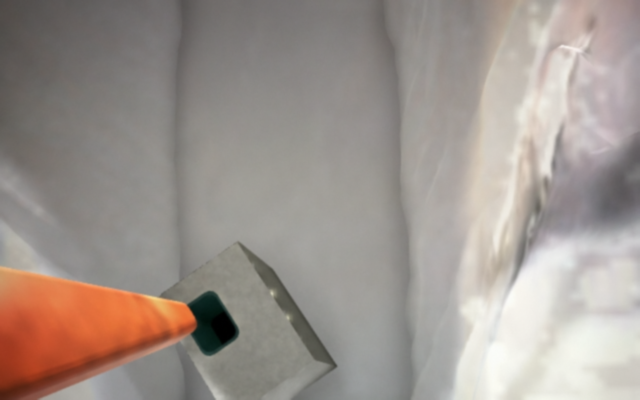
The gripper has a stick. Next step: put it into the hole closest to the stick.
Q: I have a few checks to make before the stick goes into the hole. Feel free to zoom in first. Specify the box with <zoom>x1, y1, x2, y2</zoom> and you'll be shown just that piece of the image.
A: <zoom>80, 190, 290, 400</zoom>
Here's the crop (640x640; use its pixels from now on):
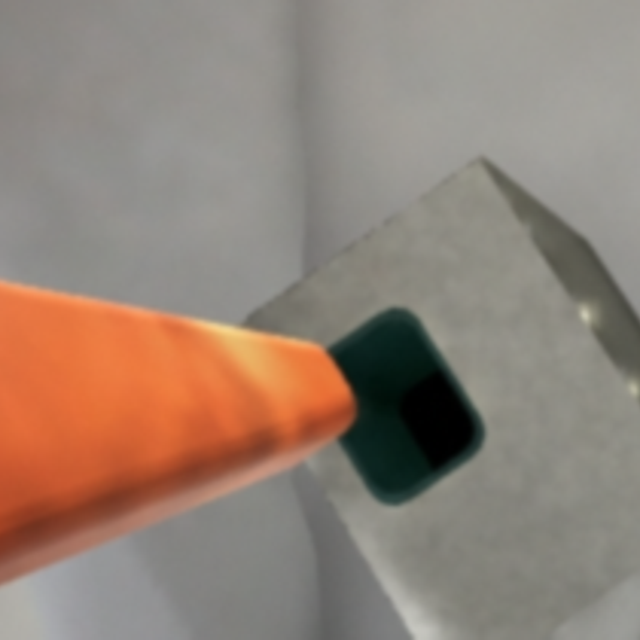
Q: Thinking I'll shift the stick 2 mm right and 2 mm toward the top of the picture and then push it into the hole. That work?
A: Not yet. That move goes the wrong way. Swing the stick's tail end 6° toward the top of the picture, pivoting on its leading end. Shift the stick 2 mm left and 2 mm toward the top of the picture. Then push it straight in.
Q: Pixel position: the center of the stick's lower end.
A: (304, 404)
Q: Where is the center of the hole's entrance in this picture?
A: (394, 405)
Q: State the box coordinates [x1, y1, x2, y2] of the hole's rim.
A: [306, 308, 484, 505]
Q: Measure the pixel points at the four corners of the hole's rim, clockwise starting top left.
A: (306, 375), (402, 308), (484, 437), (386, 505)
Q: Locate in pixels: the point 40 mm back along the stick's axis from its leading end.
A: (54, 420)
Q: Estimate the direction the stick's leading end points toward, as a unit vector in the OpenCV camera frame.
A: [0.12, 0.13, 0.98]
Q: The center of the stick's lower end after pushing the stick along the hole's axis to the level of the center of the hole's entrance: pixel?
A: (426, 438)
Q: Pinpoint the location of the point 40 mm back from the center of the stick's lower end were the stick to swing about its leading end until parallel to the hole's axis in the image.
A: (61, 337)
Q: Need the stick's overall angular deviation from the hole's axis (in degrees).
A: 6°
